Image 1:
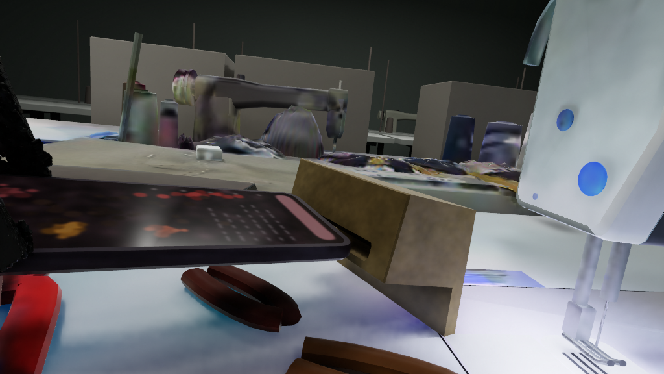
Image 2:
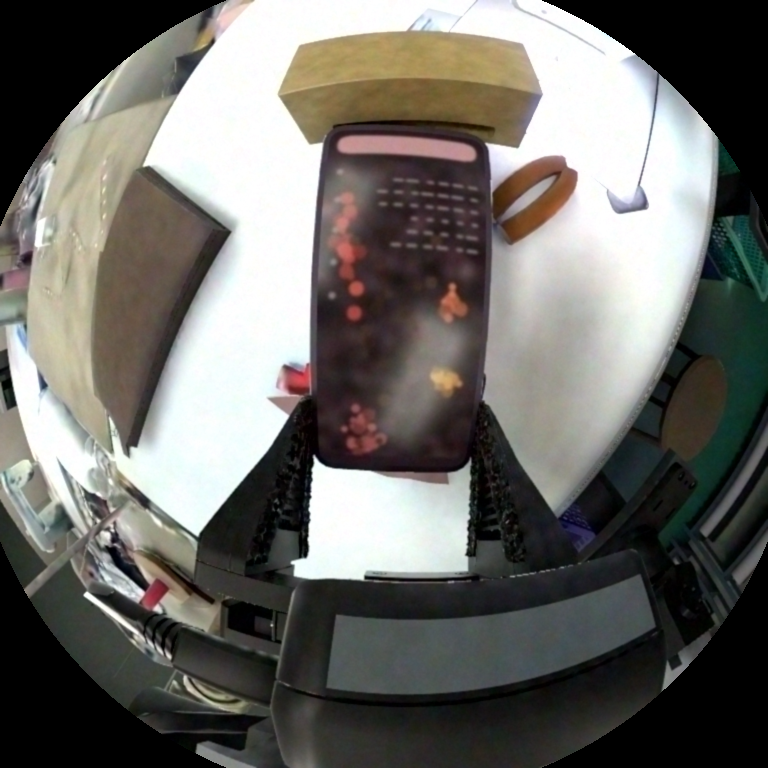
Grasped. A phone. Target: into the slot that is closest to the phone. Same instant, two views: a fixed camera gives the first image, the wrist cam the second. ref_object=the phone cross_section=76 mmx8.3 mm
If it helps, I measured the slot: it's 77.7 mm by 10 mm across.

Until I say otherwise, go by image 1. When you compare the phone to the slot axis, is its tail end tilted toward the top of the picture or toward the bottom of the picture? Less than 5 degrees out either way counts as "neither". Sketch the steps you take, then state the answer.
Leading end at [321, 221]
50 mm back along its center line: [235, 220]
If it were straight, that would be at [237, 208]
The difference has a component of 11.7 px toward the bottom of the picture
At about 2.04 px/mm, that's 11.7 / 2.04 = 5.7 mm
Its tail end leans asin(5.7 / 50) = 7° that way, so its leading end points toward the top of the picture
Answer: down

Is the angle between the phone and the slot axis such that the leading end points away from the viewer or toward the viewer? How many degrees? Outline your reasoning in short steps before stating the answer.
If it were straight, the phone would be seen about 57° from end-on
It's seen about 59° from end-on
Its tail end leans 59 - 57 = 2° away from the viewer, so its leading end points toward the viewer
Answer: 2 degrees toward

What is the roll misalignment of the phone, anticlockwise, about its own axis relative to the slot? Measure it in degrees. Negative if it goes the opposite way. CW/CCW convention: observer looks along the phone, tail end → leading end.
-7

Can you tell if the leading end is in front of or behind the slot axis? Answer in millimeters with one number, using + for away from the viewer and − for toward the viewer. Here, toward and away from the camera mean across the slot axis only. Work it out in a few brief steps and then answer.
Image 1: leading end at [321, 221], slot at [328, 228]
Image 2: leading end at [407, 128], slot at [413, 126]
Let g be the gap along the axis, d the offset away from image 1's camera, and s the offset downward in image 1
s ≈ -3.2 mm
In image 1 it looks 4.6 mm out along the axis: 0.83 g + 0.56 d + 0.01 s = 4.6
In image 2 it looks -2.5 mm across the axis (right is positive): -0.96 d + 0.27 s = -2.5
Solving: g = 4.4 mm, d = 1.7 mm
Answer: 1.7

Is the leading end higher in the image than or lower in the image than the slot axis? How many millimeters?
3.2 mm higher

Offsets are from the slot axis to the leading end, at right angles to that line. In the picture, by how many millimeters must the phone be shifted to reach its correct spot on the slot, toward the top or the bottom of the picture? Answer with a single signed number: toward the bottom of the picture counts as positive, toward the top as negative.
+3.2 mm
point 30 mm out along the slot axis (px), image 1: [281, 221]
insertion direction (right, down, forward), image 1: [0.81, 0.18, 0.55]
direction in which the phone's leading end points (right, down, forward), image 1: [0.84, 0.07, 0.54]
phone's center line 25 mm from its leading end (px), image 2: [406, 170]
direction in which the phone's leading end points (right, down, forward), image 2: [0.04, -0.97, -0.25]
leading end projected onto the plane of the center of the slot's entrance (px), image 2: [407, 122]
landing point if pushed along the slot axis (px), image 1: [327, 222]

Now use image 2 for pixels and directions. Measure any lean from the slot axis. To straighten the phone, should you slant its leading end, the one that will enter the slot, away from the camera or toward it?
away

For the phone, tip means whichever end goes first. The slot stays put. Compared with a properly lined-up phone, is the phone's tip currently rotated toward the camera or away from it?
The tip is rotated 7° toward the camera.
